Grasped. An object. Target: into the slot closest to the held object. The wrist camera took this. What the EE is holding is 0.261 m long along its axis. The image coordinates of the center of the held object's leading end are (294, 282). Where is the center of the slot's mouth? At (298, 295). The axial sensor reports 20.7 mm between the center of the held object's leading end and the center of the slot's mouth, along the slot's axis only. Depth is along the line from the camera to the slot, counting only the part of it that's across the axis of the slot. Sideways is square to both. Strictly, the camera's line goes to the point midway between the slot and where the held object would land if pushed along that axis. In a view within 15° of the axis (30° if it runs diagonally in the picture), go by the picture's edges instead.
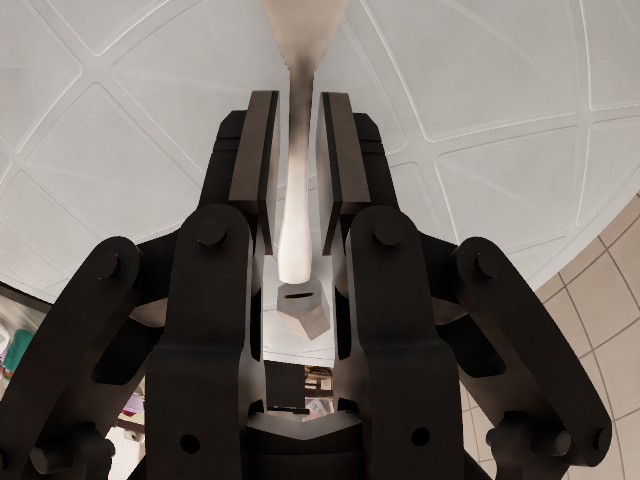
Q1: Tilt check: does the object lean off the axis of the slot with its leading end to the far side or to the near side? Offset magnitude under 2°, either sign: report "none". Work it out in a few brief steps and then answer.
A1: Leading end at (294, 282)
50 mm back along its center line: (293, 232)
If it were straight, that would be at (266, 220)
The difference has a component of 18.4 px to the near side
At about 1.59 px/mm, that's 18.4 / 1.59 = 11.6 mm
Its tail end leans asin(11.6 / 50) = 13° that way, so its leading end points to the far side
Final answer: far side
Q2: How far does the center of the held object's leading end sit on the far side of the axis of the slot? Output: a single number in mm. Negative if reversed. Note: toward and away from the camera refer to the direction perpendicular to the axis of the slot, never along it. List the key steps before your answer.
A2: Leading end at (294, 282), slot at (298, 295)
Gap along the axis ≈ 20.7 mm
Pushed straight in, it lands at (302, 300)
Its miss has a component of 6.3 px to the near side
Scale that way ≈ 1.35 px/mm
Offset = 6.3 / 1.35 = 4.7 mm
Final answer: -4.7
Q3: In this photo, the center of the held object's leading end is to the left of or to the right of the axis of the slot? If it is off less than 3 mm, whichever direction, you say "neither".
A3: neither
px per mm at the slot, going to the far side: 1.3
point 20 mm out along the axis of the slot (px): (290, 278)
